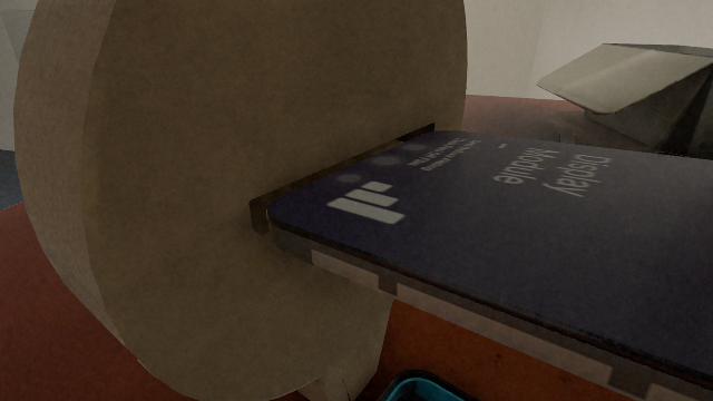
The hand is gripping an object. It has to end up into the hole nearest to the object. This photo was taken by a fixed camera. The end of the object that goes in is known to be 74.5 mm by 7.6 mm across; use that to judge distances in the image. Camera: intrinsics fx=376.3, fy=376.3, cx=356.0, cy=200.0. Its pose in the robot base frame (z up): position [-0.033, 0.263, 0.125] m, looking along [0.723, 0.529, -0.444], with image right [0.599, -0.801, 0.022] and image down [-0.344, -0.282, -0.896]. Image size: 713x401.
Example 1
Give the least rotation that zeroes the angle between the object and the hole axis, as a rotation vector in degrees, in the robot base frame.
[4, 0, 0]
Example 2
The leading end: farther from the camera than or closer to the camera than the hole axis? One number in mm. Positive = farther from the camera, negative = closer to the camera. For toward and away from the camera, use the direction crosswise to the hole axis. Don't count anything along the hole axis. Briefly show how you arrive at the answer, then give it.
Leading end at (369, 170), hole at (367, 165)
Gap along the axis ≈ 2.2 mm
Pushed straight in, it lands at (362, 168)
Its miss has a component of 4.9 px closer to the camera
Scale that way ≈ 2.09 px/mm
Offset = 4.9 / 2.09 = 2.3 mm
So: -2.3
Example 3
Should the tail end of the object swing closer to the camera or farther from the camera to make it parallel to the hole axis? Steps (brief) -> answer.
If it were straight, the object would be seen about 59° from end-on
It's seen about 56° from end-on
Its tail end leans 59 - 56 = 3° closer to the camera, so its leading end points farther from the camera
So: farther
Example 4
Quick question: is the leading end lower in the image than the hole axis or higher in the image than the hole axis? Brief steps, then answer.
Leading end at (369, 170), hole at (367, 165)
Gap along the axis ≈ 2.2 mm
Pushed straight in, it lands at (362, 168)
Its miss has a component of 4.4 px down in the image
Scale that way ≈ 3.93 px/mm
Offset = 4.4 / 3.93 = 1.1 mm
So: lower
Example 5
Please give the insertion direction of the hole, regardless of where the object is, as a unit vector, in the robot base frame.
[0.00, 1.00, 0.00]
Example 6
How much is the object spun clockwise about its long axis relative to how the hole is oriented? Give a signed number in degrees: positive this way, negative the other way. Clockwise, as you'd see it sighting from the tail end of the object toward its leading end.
0
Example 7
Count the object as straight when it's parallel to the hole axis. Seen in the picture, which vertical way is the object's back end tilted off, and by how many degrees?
Up, 4°
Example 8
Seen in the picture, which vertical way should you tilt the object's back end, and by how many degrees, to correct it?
Down, 4°
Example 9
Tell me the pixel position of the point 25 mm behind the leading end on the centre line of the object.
(465, 190)
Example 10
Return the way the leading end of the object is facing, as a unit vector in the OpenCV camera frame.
[-0.80, -0.21, 0.56]
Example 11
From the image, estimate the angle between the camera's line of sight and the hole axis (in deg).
58
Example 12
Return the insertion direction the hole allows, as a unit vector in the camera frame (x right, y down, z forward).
[-0.80, -0.28, 0.53]
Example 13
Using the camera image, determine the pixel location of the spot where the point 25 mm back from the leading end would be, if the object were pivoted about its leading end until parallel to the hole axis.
(464, 198)
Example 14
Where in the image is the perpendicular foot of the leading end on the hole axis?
(374, 167)
